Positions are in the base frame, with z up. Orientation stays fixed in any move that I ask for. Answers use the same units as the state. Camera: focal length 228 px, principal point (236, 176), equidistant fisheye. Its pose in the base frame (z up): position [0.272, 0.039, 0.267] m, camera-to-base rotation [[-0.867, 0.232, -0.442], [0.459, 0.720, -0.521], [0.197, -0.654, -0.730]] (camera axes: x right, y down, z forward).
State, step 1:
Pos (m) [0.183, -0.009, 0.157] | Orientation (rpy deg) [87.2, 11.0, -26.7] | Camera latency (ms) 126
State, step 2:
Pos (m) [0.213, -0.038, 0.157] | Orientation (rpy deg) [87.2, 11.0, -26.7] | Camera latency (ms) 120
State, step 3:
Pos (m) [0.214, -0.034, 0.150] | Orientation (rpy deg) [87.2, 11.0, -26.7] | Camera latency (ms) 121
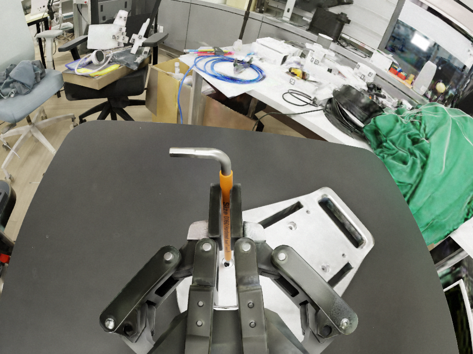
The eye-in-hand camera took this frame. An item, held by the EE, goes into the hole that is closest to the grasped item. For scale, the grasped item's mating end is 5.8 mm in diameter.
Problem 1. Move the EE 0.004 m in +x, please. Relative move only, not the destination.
[0.004, 0.000, 0.000]
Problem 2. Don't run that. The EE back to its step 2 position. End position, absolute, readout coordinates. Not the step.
[0.213, -0.038, 0.157]
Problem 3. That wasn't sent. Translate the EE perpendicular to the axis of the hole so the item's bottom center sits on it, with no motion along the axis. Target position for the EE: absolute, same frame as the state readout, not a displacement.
[0.214, -0.034, 0.150]
